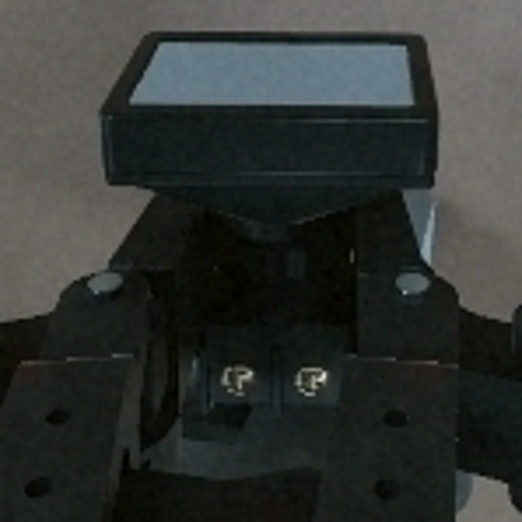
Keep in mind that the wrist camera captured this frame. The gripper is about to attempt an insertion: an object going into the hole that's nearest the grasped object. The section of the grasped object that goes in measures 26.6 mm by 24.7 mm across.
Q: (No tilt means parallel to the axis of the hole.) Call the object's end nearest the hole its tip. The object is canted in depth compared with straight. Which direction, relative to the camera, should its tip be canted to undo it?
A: Toward the camera

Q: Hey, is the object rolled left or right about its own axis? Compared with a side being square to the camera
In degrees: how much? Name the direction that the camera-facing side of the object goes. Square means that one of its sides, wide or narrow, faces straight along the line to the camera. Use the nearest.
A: 6° left

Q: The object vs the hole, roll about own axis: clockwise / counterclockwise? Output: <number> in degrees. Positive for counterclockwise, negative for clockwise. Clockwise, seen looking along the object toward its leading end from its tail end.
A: +11

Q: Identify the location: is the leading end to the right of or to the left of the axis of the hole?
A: Right

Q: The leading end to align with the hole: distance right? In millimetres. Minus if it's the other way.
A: -18.4

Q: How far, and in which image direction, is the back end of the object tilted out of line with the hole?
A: 6° to the left

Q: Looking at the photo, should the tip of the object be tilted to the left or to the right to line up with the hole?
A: To the left.

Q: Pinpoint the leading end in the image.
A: [282, 366]

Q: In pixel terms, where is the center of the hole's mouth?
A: [180, 386]

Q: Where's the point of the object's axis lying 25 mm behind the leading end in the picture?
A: [280, 247]

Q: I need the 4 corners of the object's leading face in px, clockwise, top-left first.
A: [219, 321], [356, 323], [355, 418], [199, 415]

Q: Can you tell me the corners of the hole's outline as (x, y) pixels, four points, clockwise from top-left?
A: [137, 335], [276, 362], [232, 449], [70, 414]

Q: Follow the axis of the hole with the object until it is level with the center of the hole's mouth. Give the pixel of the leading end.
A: [280, 397]

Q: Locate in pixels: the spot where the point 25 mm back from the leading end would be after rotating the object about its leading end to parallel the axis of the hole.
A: [293, 232]
